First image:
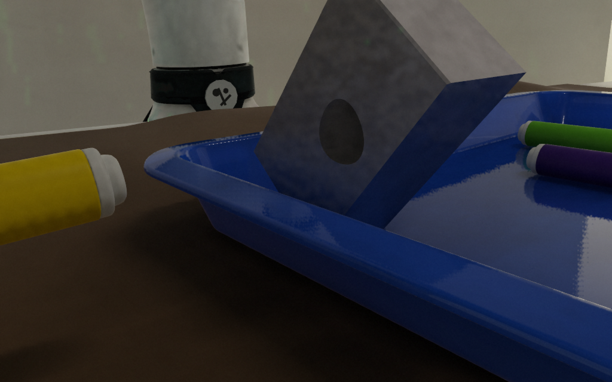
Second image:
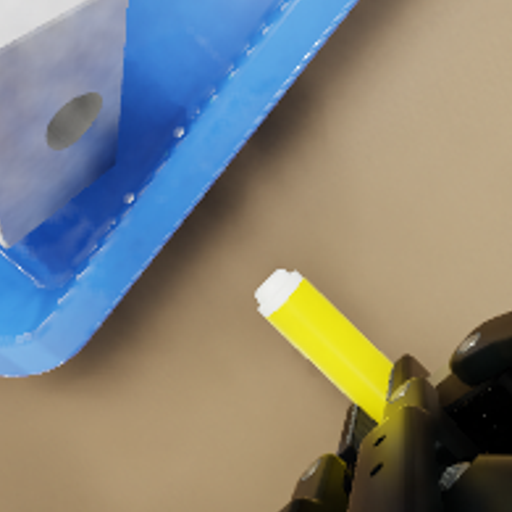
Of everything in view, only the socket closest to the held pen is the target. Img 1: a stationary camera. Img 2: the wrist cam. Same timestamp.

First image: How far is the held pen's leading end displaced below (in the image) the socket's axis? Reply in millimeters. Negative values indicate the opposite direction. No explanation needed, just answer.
+0.6
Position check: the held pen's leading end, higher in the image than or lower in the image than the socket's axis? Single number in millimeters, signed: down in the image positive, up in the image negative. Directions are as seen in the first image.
+0.6
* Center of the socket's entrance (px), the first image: [340, 133]
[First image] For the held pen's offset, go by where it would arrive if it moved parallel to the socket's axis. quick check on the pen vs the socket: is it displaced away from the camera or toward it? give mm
toward the camera, 1.6 mm
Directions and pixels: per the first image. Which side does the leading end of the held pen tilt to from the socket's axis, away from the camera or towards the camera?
Towards
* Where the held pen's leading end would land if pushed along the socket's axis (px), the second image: [77, 116]
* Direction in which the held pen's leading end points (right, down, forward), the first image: [0.81, -0.24, 0.53]
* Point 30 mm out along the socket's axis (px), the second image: [159, 195]
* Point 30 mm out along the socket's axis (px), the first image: [256, 149]
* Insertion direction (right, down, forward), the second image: [-0.75, -0.66, -0.05]
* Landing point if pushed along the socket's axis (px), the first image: [344, 134]
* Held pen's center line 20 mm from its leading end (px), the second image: [318, 330]
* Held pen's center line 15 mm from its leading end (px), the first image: [46, 195]
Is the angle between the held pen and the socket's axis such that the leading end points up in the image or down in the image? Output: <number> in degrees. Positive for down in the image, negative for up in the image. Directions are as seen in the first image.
-2
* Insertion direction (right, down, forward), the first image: [0.78, -0.21, 0.59]
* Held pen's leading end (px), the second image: [266, 281]
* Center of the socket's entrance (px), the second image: [74, 121]
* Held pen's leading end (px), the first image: [120, 178]
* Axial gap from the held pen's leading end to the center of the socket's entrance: 67.2 mm
